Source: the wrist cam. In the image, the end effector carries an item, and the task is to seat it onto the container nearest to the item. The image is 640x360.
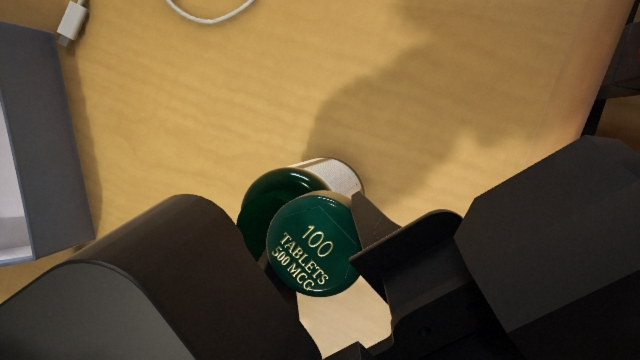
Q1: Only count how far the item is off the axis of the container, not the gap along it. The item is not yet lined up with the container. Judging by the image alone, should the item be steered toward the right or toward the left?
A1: Toward the left
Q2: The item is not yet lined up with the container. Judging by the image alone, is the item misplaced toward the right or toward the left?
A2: Toward the right
